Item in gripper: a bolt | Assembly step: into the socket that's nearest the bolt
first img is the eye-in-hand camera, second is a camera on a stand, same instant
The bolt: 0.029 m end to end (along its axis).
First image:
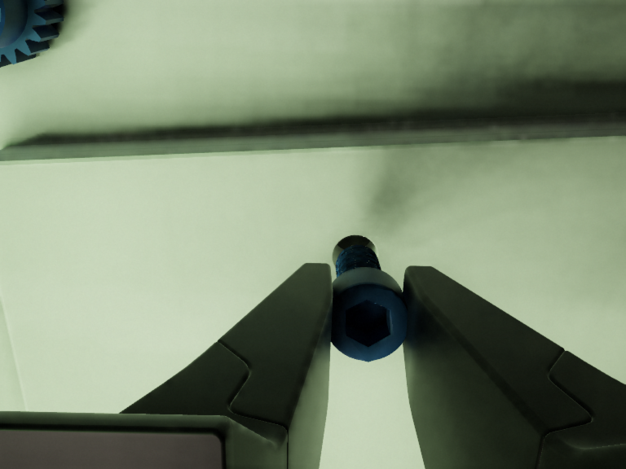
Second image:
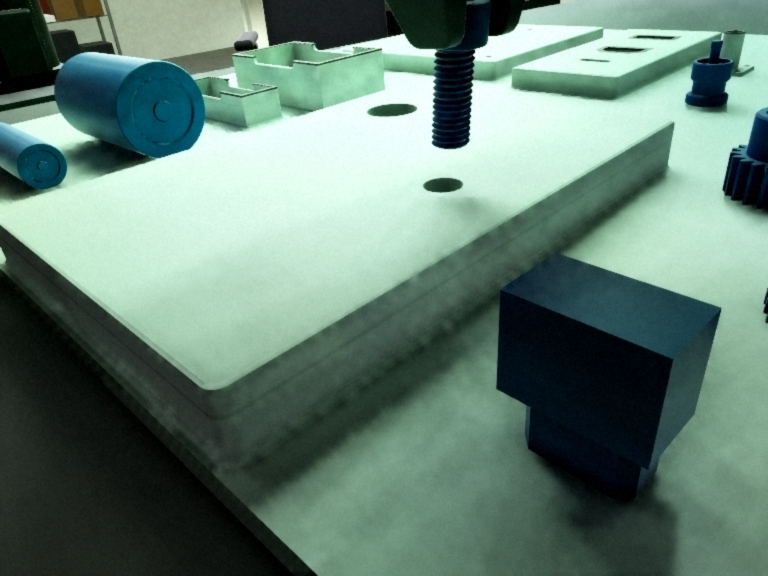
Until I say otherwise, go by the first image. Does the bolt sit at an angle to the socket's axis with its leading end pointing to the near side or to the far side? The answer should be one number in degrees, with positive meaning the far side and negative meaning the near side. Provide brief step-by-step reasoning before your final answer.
If it were straight, the bolt would be seen about 23° from end-on
It's seen about 18° from end-on
Its back end leans 23 - 18 = 5° to the near side, so its leading end points to the far side
So: 5
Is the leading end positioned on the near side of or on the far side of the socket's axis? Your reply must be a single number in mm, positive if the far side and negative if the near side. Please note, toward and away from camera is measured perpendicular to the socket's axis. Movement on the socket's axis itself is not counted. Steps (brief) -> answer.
The first image: leading end at (357,264), socket at (355,256)
The second image: leading end at (450,143), socket at (442,184)
Let g be the gap along the axis, d the offset away from the first image's camera, and s the offset to the right in the first image
s ≈ 0.2 mm
In the first image it looks 1.6 mm out along the axis: 0.38 g + 0.92 d = 1.6
In the second image it looks 8.8 mm out along the axis: 0.93 g + 0.21 d - 0.29 s = 8.8
Solving: g = 10.1 mm, d = -2.4 mm
So: -2.4
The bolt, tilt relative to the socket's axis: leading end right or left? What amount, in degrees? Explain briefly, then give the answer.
Leading end at (357,264)
20 mm back along its center line: (363,303)
If it were straight, that would be at (363,312)
The difference has a component of 1.6 px right
At about 6.22 px/mm, that's 1.6 / 6.22 = 0.3 mm
Its back end leans asin(0.3 / 20) = 1° that way, so its leading end points left
So: 1 deg left
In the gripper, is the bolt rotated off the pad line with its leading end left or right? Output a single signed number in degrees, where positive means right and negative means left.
1
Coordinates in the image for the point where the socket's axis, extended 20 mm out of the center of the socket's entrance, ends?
(360,299)
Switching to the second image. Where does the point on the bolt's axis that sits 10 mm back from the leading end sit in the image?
(452,96)
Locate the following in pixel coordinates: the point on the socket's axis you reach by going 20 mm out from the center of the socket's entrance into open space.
(440,95)
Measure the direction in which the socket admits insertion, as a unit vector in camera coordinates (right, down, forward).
[0.08, 0.86, 0.51]
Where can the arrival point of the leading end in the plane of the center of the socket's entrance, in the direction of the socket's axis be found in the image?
(451,186)
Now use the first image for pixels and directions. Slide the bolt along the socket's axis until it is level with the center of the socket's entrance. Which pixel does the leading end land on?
(354,245)
